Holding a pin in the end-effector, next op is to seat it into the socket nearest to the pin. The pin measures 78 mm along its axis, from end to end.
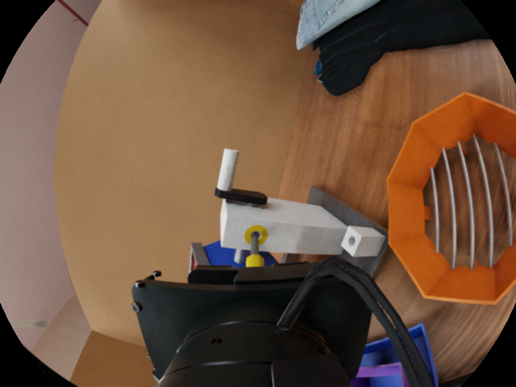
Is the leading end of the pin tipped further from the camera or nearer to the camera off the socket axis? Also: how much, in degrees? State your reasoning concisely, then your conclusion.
Leading end at (254, 236)
30 mm back along its center line: (254, 255)
If it were straight, that would be at (259, 251)
The difference has a component of 2.8 px further from the camera
At about 0.84 px/mm, that's 2.8 / 0.84 = 3.3 mm
Its tail end leans asin(3.3 / 30) = 6° that way, so its leading end points nearer to the camera
Final answer: nearer, 6 degrees
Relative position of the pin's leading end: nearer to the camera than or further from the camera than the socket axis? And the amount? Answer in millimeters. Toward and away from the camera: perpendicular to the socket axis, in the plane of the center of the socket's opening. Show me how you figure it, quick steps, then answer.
Leading end at (254, 236), socket at (256, 235)
Gap along the axis ≈ 1.2 mm
Pushed straight in, it lands at (254, 235)
Its miss has a component of 0.5 px nearer to the camera
Scale that way ≈ 0.78 px/mm
Offset = 0.5 / 0.78 = 0.6 mm
Final answer: nearer, 0.6 mm
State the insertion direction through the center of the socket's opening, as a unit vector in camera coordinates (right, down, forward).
[-0.18, -0.28, 0.94]
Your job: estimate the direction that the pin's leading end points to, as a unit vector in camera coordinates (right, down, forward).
[-0.02, -0.44, 0.90]
